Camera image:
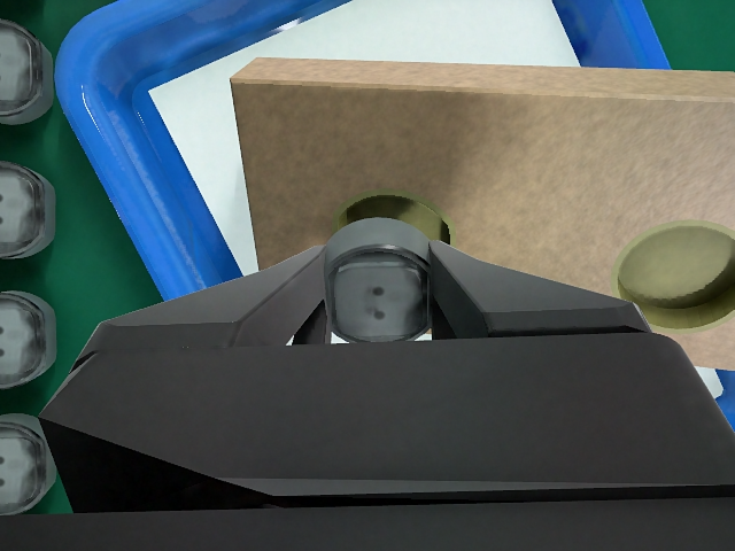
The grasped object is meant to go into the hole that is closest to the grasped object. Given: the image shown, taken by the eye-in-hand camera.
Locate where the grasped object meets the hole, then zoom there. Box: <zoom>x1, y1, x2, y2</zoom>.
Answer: <zoom>300, 80, 540, 320</zoom>
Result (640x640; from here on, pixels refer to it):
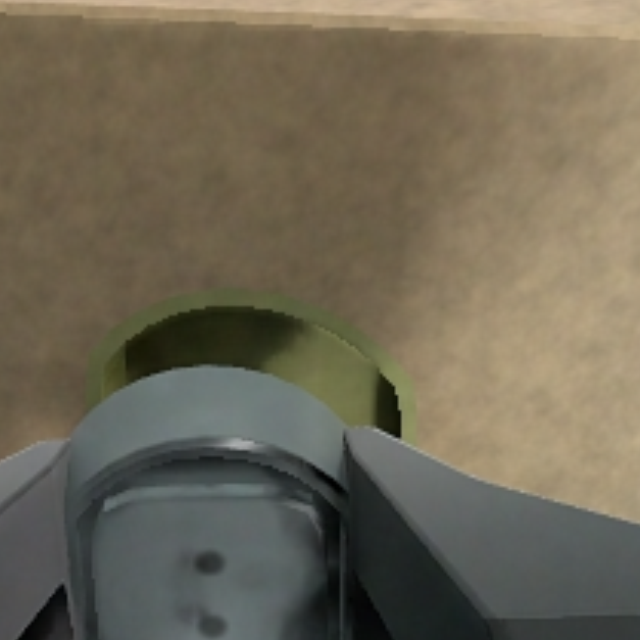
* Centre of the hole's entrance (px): [249, 459]
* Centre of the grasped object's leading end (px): [211, 500]
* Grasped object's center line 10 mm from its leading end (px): [211, 567]
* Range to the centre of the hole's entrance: 17.4 cm
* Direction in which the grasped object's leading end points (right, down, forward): [0.02, -0.56, 0.83]
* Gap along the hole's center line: 15.3 mm
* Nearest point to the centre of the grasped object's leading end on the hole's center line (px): [212, 548]
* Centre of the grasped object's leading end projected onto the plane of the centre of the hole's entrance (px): [249, 413]
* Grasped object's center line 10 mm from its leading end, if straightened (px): [184, 565]
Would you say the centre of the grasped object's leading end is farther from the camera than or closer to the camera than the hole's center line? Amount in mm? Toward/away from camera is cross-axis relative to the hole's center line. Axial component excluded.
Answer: 4.7 mm closer
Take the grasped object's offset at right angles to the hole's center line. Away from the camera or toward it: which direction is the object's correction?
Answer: Away from the camera.
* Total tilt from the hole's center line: 13°
